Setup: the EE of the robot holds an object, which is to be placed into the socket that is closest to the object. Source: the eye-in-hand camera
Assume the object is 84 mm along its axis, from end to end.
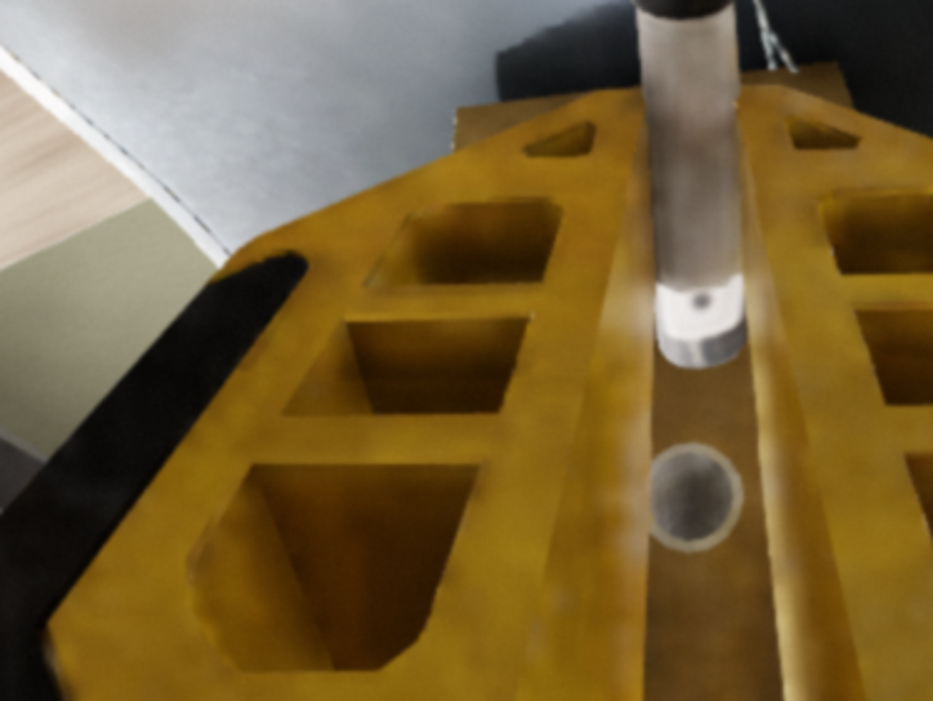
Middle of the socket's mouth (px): [690, 495]
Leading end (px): [703, 350]
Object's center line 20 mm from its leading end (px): [695, 176]
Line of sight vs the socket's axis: 26°
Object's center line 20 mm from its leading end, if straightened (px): [694, 209]
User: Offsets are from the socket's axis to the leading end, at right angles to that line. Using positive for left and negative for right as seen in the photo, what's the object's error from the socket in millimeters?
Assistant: -2.5 mm
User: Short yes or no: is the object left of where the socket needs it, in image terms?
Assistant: No
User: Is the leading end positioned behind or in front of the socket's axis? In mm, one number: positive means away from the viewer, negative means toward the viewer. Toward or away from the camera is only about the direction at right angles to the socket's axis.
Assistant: -3.0
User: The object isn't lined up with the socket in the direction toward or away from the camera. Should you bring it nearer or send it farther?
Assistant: Farther
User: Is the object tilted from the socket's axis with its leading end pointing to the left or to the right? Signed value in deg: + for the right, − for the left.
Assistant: -1
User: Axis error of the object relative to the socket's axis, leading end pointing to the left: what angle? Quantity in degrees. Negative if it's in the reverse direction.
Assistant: 1
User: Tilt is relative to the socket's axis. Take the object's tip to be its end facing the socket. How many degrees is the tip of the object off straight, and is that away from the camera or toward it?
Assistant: 11°, toward the camera
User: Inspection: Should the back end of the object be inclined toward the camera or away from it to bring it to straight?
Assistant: The back end should be inclined 11° toward the camera.
